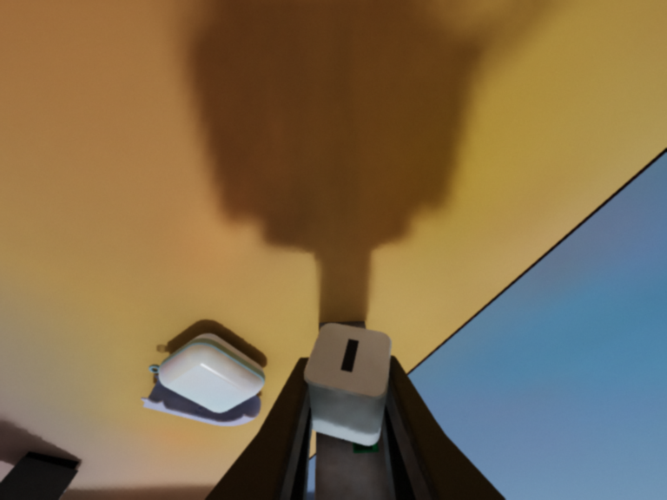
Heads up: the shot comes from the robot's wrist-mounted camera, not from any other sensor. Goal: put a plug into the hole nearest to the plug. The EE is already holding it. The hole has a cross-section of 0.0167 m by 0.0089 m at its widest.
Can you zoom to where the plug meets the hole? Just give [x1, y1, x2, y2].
[280, 340, 410, 470]
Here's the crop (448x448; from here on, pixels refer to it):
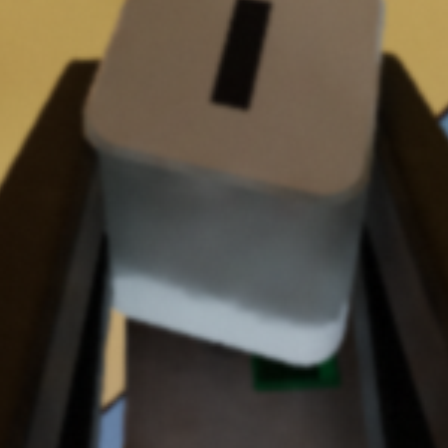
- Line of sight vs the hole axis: 26.7°
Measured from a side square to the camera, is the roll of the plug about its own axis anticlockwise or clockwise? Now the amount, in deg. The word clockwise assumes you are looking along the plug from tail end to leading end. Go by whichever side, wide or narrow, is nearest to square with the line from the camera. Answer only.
9.2° clockwise
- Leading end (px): (232, 292)
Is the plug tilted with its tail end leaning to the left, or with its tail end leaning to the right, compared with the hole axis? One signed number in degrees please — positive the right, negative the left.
0.4
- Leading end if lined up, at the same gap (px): (287, 295)
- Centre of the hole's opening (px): (287, 299)
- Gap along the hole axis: 1.0 mm
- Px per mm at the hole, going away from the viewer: 8.9
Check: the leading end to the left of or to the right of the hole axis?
Left
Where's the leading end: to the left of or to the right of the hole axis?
Left
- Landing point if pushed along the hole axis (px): (232, 297)
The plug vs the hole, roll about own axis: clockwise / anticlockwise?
Clockwise
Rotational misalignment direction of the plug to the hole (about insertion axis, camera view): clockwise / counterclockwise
clockwise
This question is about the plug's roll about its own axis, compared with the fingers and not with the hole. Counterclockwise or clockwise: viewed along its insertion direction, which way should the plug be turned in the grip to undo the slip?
It should be turned counterclockwise in the grip.
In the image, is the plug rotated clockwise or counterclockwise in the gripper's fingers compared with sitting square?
clockwise
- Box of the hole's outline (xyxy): [244, 228, 335, 381]
